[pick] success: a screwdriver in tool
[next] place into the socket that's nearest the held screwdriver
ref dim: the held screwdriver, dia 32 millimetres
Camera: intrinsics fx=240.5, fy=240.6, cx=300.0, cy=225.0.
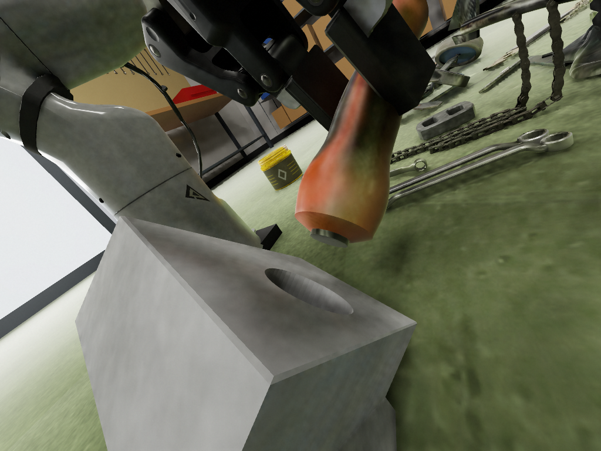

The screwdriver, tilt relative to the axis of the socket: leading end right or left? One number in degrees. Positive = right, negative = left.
6
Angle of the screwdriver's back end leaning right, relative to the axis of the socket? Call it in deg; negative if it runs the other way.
-6
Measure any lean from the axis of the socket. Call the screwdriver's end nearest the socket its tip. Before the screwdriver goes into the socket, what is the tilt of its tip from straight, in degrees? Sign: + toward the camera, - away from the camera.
+12°
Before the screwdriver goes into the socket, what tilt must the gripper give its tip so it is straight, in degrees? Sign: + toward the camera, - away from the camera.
-12°
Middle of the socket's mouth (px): x=308, y=288
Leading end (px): x=328, y=241
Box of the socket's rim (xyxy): [264, 268, 353, 314]
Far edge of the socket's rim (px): x=312, y=280
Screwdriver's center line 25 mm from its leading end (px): x=347, y=178
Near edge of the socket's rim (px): x=303, y=301
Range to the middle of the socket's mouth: 8.8 cm
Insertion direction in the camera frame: [-0.40, 0.92, 0.00]
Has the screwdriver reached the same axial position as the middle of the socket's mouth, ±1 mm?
No
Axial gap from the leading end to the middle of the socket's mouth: 18 mm
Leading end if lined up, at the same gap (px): x=329, y=241
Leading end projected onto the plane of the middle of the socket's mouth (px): x=307, y=288
